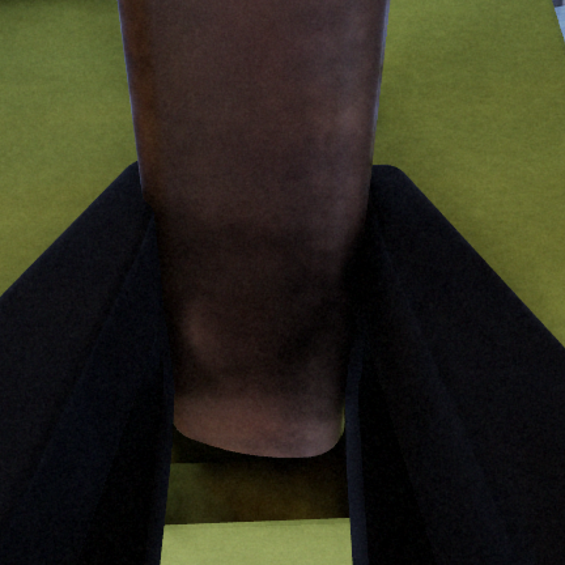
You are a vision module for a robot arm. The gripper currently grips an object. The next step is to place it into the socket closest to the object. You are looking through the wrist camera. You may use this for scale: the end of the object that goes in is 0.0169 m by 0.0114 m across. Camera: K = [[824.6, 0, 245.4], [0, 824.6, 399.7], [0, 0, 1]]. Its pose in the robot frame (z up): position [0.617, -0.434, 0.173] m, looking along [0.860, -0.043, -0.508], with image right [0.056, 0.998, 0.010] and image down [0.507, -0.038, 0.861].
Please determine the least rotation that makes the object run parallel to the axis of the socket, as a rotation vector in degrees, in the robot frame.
[0, 6, 5]
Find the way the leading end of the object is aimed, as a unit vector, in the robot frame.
[0.99, -0.04, 0.10]
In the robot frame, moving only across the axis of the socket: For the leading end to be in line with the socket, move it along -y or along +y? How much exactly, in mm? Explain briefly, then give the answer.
Move right ≈ -1.7 mm, along [-0.04, 0.99, -0.15]
Move to the far side ≈ 4.2 mm, along [0.01, -0.15, -0.99]
y: -1.7 × 0.99 + 4.2 × -0.15 = -2.3 mm
=> -y, 2.3 mm
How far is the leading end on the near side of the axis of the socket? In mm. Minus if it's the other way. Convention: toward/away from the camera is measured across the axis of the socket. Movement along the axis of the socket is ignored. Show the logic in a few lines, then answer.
Leading end at (257, 417), socket at (236, 390)
Gap along the axis ≈ 0.8 mm
Pushed straight in, it lands at (258, 421)
Its miss has a component of 33.9 px to the near side
Scale that way ≈ 8.14 px/mm
Offset = 33.9 / 8.14 = 4.2 mm
=> +4.2
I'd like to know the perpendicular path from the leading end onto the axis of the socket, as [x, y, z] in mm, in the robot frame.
[0.1, -2.3, -3.9]
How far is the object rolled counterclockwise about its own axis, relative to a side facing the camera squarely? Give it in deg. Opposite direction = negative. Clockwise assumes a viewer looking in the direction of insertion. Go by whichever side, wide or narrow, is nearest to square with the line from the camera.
-11
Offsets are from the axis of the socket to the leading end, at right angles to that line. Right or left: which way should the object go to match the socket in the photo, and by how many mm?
Left, 1.7 mm
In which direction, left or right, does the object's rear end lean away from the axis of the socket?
Right
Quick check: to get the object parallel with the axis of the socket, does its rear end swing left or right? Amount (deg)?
Left, 5°
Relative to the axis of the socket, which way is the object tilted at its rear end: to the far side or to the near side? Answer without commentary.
Far side
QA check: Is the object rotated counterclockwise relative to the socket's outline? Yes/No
No
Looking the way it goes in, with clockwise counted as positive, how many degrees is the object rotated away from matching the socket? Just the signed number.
+11
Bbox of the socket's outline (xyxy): [126, 320, 347, 467]
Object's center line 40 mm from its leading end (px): (255, 61)
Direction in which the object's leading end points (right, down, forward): [0.02, 0.59, 0.81]
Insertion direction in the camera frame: [0.10, 0.51, 0.86]
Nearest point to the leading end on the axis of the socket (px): (235, 386)
